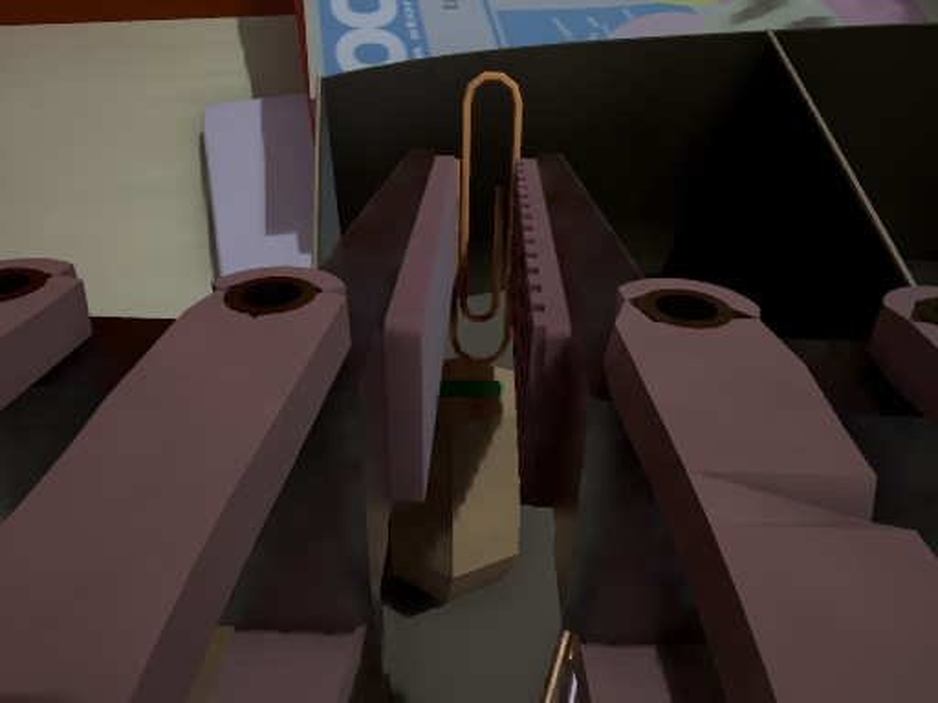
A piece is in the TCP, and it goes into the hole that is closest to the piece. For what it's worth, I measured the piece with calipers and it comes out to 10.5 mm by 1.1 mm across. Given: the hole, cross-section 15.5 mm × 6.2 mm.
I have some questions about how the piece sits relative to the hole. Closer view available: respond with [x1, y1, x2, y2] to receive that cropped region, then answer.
[350, 190, 660, 500]
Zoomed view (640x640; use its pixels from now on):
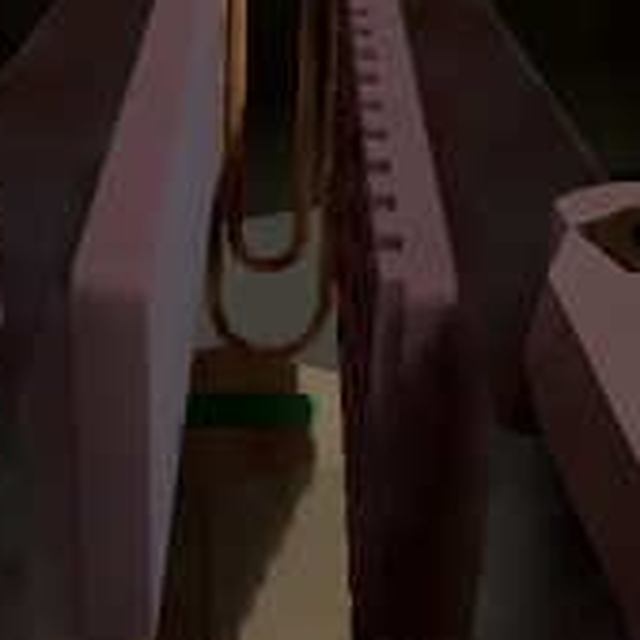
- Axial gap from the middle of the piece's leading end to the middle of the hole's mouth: 3.3 mm
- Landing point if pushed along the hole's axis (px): [267, 394]
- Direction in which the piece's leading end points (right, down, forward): [-0.02, 0.91, 0.41]
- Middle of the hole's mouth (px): [219, 409]
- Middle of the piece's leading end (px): [267, 359]

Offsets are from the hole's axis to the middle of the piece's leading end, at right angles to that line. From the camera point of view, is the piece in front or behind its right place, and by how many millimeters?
Behind, 2.8 mm
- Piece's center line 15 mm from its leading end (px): [273, 189]
